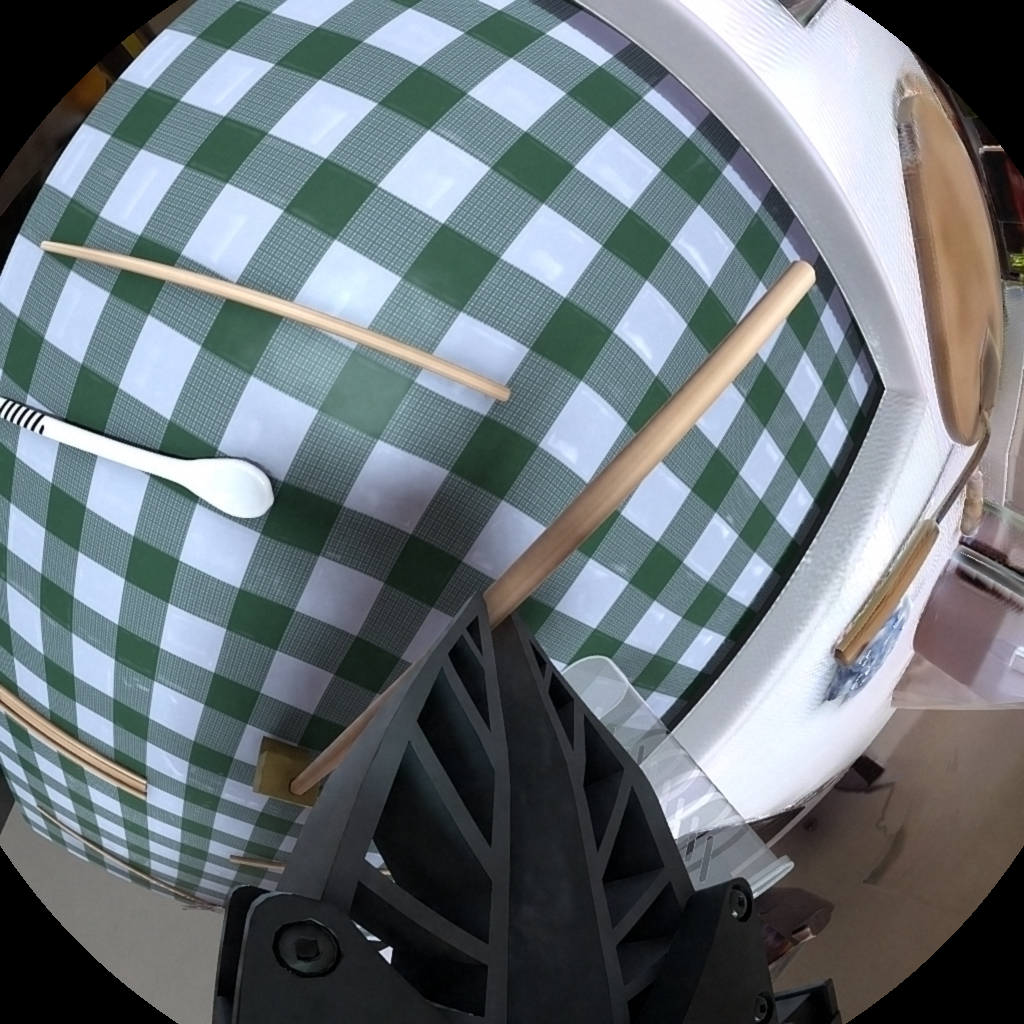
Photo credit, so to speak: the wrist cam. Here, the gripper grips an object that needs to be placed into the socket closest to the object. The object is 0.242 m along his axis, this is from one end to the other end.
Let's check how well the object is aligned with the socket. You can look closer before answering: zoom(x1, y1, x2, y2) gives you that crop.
zoom(230, 750, 330, 850)
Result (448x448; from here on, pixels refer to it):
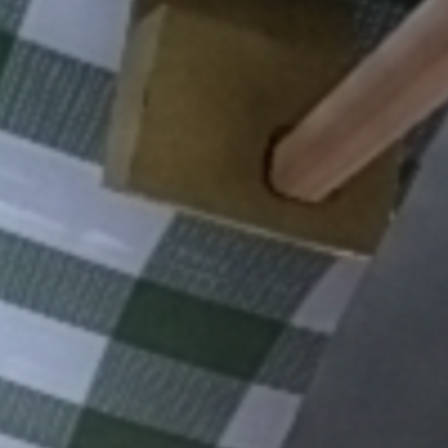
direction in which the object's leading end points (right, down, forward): [-0.59, 0.68, 0.43]

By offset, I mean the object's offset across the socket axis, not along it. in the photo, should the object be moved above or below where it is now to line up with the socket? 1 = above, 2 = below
1

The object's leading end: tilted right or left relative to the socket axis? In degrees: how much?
0.7° left

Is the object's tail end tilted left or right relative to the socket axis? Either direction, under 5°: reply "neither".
neither
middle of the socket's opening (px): (304, 166)
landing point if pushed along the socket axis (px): (291, 173)
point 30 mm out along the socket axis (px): (357, 164)

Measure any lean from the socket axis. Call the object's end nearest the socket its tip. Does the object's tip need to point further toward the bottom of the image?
No
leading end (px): (297, 173)
